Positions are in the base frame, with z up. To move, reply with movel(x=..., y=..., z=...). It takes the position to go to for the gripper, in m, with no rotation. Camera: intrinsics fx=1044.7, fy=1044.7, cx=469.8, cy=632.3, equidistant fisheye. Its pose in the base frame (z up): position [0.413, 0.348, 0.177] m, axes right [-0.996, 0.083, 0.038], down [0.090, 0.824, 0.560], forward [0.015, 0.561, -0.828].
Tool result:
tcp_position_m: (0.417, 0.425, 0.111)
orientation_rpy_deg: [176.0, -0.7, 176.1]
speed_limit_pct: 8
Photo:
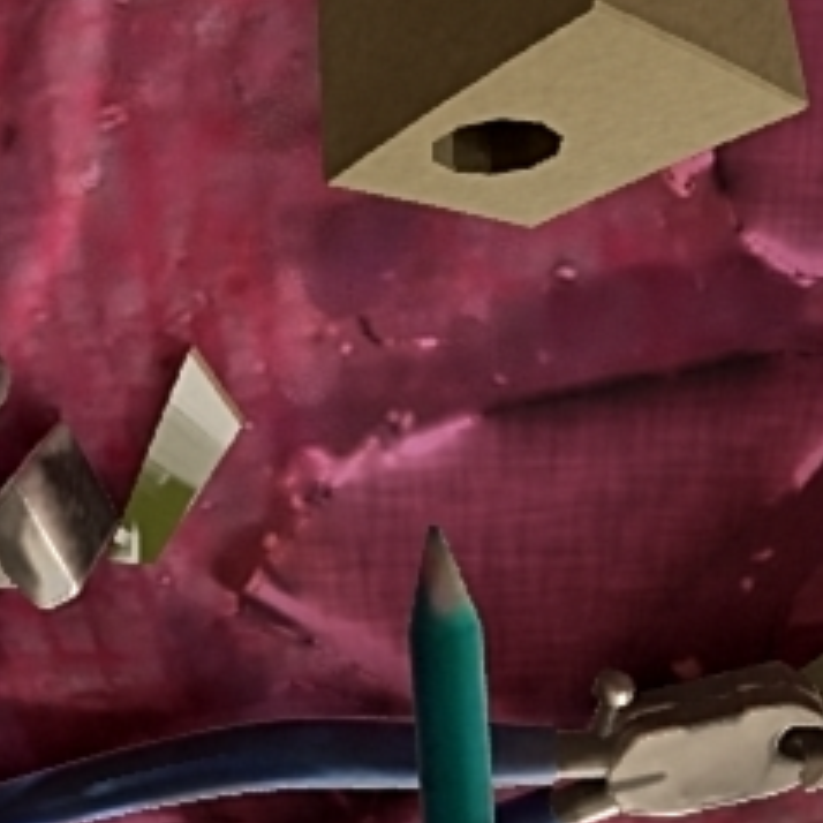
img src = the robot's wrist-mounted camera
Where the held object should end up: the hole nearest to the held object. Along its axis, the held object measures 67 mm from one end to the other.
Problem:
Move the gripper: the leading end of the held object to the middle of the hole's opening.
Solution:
movel(x=0.408, y=0.393, z=0.097)
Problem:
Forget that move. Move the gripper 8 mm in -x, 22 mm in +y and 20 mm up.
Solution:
movel(x=0.409, y=0.447, z=0.131)
